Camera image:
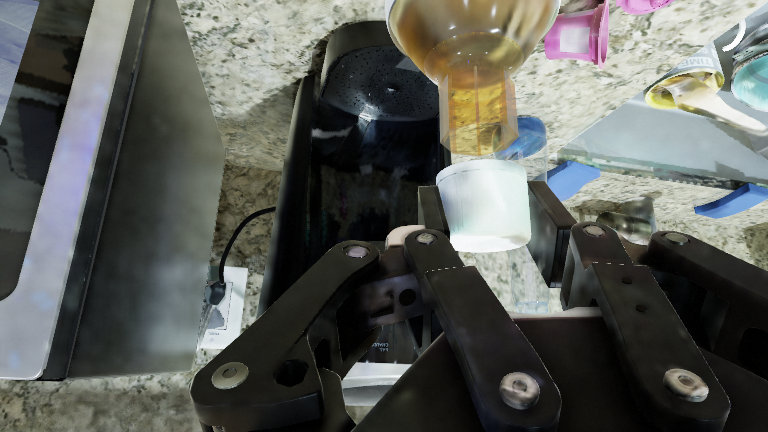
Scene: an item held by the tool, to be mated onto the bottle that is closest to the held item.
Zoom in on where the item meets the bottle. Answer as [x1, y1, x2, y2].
[380, 80, 590, 290]
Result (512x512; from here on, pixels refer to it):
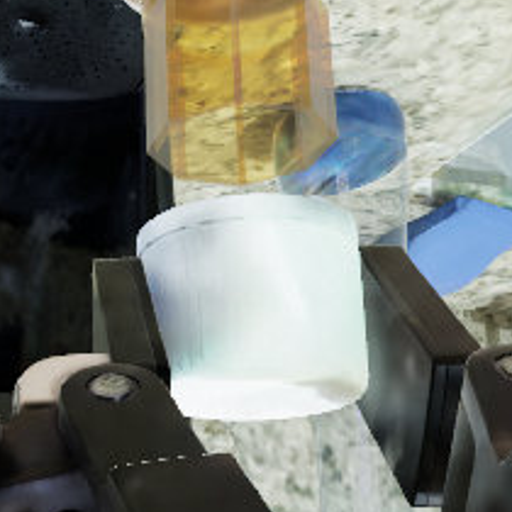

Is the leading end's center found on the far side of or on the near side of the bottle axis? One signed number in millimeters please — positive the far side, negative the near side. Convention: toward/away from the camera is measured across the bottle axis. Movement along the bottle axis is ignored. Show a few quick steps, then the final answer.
Leading end at (244, 236), bottle at (240, 145)
Gap along the axis ≈ 10.6 mm
Pushed straight on, it lands at (241, 170)
Its miss has a component of 25.1 px to the far side
Scale that way ≈ 3.08 px/mm
Offset = 25.1 / 3.08 = 8.1 mm
=> 8.1

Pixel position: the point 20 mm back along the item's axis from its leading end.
(249, 366)

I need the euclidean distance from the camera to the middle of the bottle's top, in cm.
16.6 cm

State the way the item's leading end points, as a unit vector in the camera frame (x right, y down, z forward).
[0.03, -0.95, 0.30]
